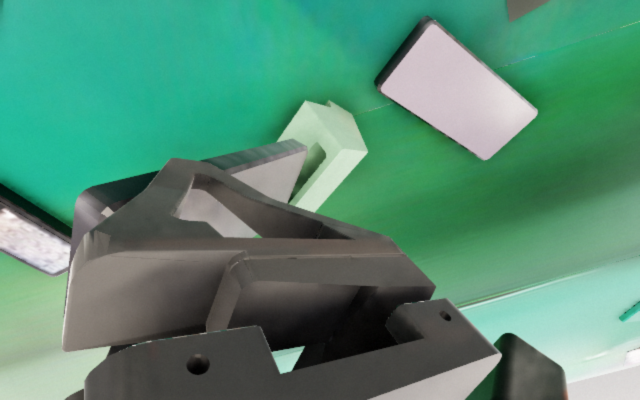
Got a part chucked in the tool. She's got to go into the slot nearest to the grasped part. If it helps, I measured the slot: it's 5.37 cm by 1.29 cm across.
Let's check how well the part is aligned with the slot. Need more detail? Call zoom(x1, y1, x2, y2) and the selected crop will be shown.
zoom(60, 10, 380, 330)
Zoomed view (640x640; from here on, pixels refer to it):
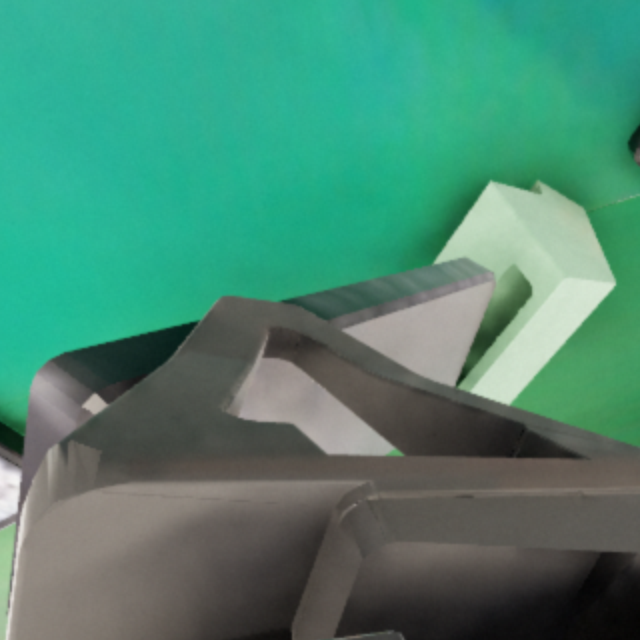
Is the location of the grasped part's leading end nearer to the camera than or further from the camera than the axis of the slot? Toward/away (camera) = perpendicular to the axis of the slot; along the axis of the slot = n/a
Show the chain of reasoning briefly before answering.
Leading end at [455, 341], slot at [475, 337]
Gap along the axis ≈ 12.7 mm
Pushed straight in, it lands at [483, 342]
Its miss has a component of 7.9 px nearer to the camera
Scale that way ≈ 2.37 px/mm
Offset = 7.9 / 2.37 = 3.3 mm
Final answer: Nearer
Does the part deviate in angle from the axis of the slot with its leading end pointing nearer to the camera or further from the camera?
Further
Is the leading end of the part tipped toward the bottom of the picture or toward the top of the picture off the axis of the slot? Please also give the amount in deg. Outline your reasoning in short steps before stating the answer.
Leading end at [455, 341]
50 mm back along its center line: [353, 387]
If it were straight, that would be at [312, 340]
The difference has a component of 45.5 px toward the bottom of the picture
At about 4.15 px/mm, that's 45.5 / 4.15 = 11.0 mm
Its back end leans asin(11.0 / 50) = 13° that way, so its leading end points toward the top of the picture
Final answer: Up, 13 degrees
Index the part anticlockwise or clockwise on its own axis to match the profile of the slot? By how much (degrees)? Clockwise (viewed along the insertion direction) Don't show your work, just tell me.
Clockwise, 16 degrees
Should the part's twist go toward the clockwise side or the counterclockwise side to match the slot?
clockwise
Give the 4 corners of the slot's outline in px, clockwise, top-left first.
[513, 260], [536, 291], [441, 407], [422, 378]
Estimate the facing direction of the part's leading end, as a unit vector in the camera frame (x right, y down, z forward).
[0.40, -0.26, 0.88]
